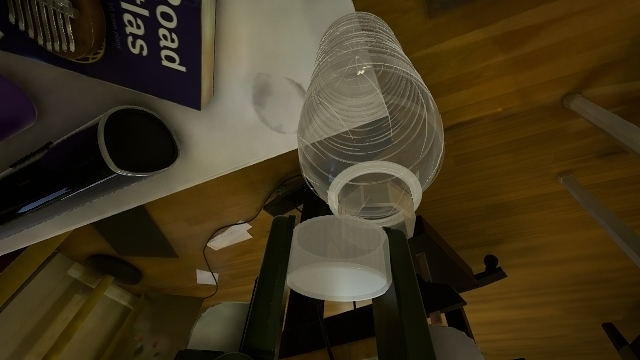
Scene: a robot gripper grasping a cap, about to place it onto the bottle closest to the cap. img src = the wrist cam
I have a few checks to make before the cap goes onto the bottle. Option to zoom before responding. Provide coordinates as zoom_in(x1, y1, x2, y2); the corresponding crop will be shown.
zoom_in(220, 110, 460, 350)
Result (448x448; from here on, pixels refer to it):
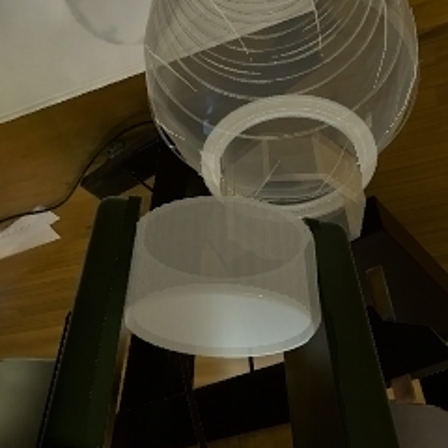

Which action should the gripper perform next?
Swing the cap's tail end 9° toward the camera, pivoting on its leading end. Shift the cap 12 mm right. Then push it straight on.

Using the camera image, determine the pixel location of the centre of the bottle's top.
[293, 220]

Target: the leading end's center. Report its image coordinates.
[221, 244]

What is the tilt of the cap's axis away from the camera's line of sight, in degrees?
62°

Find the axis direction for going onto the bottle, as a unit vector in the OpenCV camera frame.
[0.07, -0.65, 0.75]

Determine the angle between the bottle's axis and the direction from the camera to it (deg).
51°

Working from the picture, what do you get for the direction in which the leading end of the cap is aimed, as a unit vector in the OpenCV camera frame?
[0.05, -0.76, 0.65]

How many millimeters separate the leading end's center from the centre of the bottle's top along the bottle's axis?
5 mm

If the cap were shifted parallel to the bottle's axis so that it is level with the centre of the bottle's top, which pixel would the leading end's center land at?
[221, 221]
